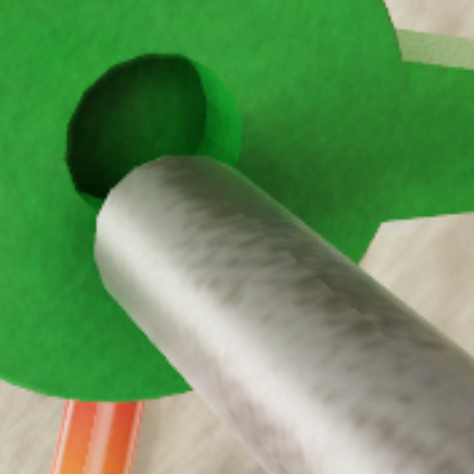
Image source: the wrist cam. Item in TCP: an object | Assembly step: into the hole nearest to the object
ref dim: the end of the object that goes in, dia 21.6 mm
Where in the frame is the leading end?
x=172, y=230
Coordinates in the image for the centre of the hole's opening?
x=155, y=142
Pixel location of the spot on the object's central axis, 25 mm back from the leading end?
x=248, y=302
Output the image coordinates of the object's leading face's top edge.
x=167, y=151
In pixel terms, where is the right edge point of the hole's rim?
x=242, y=129
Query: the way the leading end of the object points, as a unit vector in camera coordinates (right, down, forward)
[-0.50, -0.32, 0.80]
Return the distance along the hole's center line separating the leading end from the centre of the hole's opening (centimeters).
0.58
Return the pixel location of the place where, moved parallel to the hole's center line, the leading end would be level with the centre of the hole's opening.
x=157, y=216
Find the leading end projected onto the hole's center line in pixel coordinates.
x=171, y=155
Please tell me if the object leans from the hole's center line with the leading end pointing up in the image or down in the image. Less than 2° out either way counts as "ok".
ok
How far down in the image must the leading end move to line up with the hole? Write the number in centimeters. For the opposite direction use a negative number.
-0.99
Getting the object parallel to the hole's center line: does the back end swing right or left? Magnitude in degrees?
0°
